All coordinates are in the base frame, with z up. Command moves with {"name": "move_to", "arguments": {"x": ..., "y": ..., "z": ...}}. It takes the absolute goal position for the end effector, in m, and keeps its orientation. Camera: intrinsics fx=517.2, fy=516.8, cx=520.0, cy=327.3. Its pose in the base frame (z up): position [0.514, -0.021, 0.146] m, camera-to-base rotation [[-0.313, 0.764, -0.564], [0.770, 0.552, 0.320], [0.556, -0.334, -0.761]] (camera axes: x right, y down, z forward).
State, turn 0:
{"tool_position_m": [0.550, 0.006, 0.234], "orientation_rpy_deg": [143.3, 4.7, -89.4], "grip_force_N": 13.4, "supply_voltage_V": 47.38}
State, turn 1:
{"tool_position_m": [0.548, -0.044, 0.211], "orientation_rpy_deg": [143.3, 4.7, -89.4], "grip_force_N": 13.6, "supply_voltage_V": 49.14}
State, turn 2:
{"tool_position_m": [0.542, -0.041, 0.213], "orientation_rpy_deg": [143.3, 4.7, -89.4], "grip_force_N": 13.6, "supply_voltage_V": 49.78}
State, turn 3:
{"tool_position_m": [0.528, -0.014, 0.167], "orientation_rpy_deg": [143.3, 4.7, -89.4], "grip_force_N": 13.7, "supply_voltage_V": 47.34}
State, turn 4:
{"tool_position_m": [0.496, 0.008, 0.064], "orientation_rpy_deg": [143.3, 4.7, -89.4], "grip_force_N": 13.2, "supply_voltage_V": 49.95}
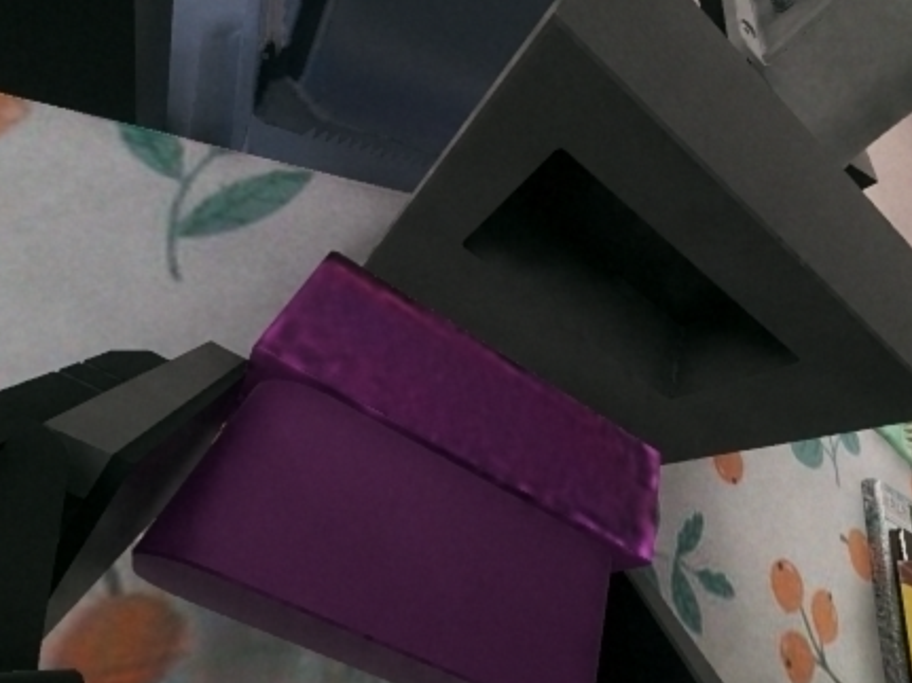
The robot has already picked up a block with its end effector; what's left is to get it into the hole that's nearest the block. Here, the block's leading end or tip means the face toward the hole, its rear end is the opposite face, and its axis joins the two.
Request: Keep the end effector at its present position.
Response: {"name": "move_to", "arguments": {"x": 0.496, "y": 0.008, "z": 0.064}}
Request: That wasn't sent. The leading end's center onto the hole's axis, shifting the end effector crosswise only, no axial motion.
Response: {"name": "move_to", "arguments": {"x": 0.496, "y": 0.028, "z": 0.075}}
